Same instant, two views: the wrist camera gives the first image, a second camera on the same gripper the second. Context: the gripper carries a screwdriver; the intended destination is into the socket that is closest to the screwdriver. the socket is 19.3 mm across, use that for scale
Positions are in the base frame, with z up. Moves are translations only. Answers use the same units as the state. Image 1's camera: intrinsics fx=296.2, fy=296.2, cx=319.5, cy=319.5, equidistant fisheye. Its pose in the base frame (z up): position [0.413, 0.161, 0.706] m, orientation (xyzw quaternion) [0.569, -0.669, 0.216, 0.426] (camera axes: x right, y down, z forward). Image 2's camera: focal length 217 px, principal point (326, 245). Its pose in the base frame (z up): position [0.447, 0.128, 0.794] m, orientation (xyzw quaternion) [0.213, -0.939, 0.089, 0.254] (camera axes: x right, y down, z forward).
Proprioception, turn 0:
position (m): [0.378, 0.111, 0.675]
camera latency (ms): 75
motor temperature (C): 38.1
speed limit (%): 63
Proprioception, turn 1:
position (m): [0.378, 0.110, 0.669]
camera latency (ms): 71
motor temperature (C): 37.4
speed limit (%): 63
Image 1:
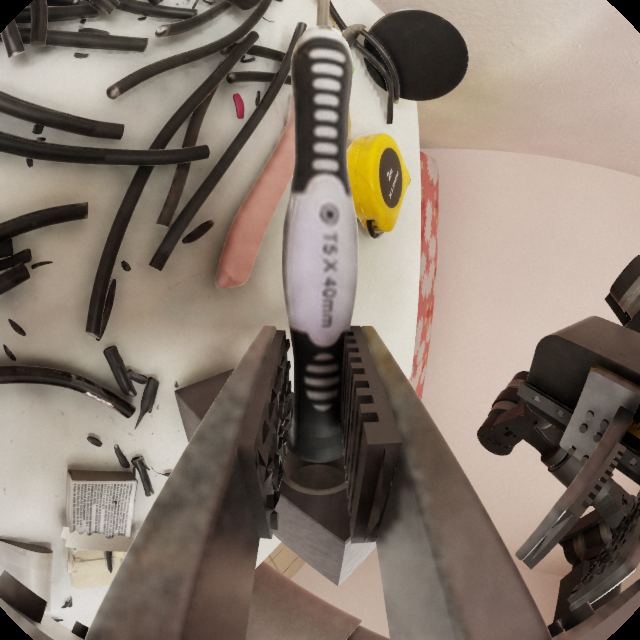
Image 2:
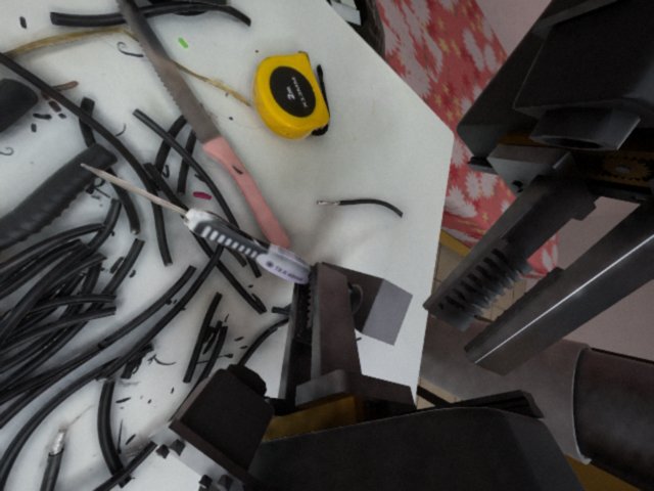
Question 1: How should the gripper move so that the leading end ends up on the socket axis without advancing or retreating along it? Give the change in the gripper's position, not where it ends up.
[0.000, 0.002, 0.001]
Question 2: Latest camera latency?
71 ms
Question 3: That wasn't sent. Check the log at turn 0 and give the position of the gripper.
[0.378, 0.111, 0.675]
